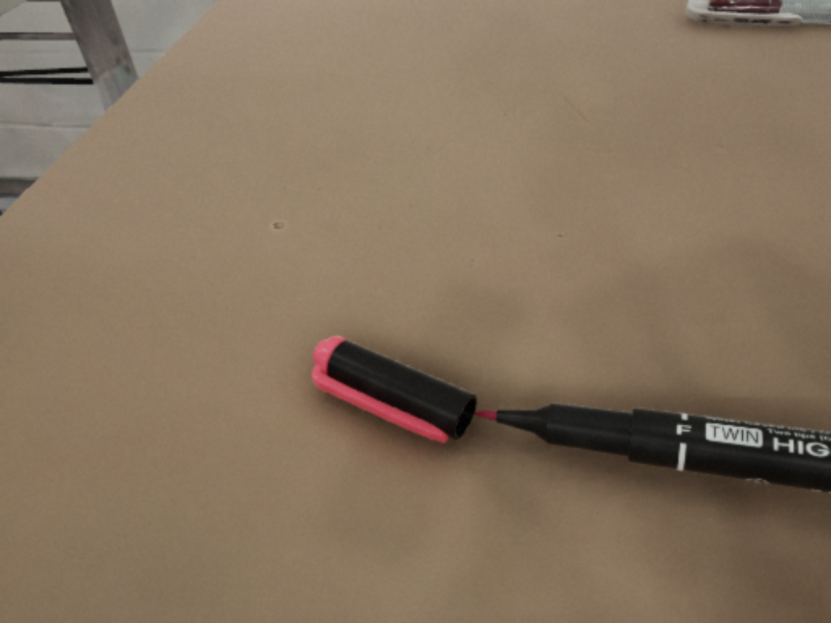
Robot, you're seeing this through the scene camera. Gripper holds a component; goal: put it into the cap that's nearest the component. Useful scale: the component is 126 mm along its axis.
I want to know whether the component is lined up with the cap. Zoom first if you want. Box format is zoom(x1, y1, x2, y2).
zoom(400, 290, 590, 480)
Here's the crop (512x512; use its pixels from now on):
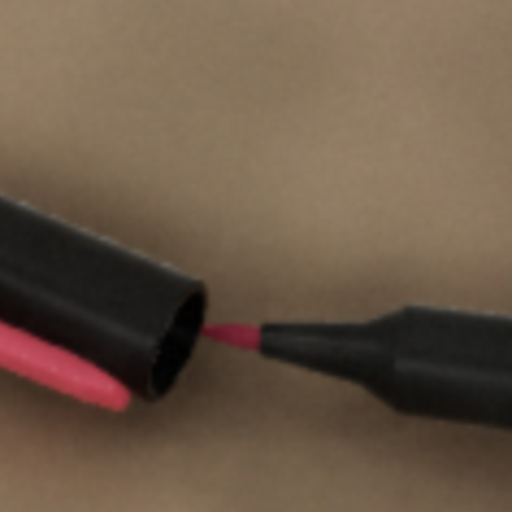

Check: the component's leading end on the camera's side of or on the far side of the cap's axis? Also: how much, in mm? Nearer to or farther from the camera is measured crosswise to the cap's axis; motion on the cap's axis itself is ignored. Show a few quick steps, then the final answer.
Leading end at [200, 330], cap at [178, 342]
Gap along the axis ≈ 1.7 mm
Pushed straight in, it lands at [181, 321]
Its miss has a component of 5.1 px towards the camera
Scale that way ≈ 3.58 px/mm
Offset = 5.1 / 3.58 = 1.4 mm
Answer: 1.4 mm to the camera's side

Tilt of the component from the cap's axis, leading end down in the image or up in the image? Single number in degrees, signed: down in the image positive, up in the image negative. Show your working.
Leading end at [200, 330]
20 mm back along its center line: [460, 366]
If it were straight, that would be at [442, 439]
The difference has a component of 74.1 px up in the image
At about 13.72 px/mm, that's 74.1 / 13.72 = 5.4 mm
Its back end leans asin(5.4 / 20) = 16° that way, so its leading end points down in the image
Answer: 16

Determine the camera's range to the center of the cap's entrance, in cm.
13.7 cm
